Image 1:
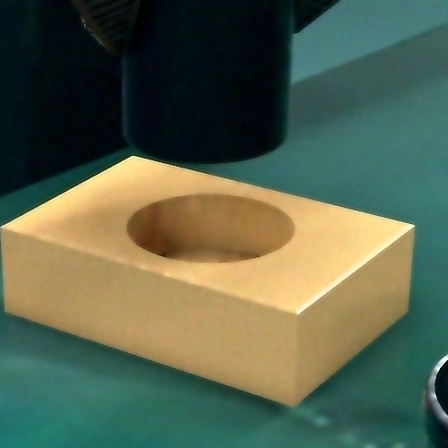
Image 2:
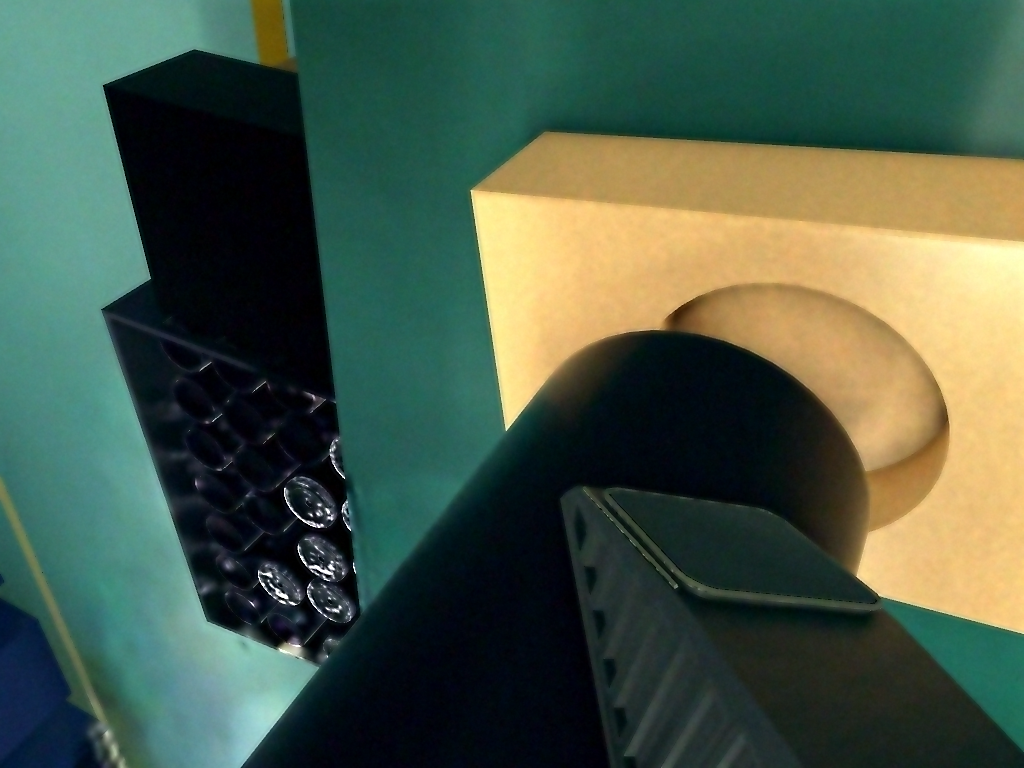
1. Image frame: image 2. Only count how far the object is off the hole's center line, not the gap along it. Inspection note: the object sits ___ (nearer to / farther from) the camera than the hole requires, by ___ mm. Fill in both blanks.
Nearer to, 5.7 mm

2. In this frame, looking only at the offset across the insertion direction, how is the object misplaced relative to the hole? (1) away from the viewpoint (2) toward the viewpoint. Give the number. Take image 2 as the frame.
2

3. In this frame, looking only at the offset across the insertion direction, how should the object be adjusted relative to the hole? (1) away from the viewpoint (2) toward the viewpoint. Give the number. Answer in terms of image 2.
1

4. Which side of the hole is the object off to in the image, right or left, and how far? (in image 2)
Left, 10.4 mm

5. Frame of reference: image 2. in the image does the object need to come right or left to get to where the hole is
right

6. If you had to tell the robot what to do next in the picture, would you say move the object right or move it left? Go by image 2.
I'd say move it right.
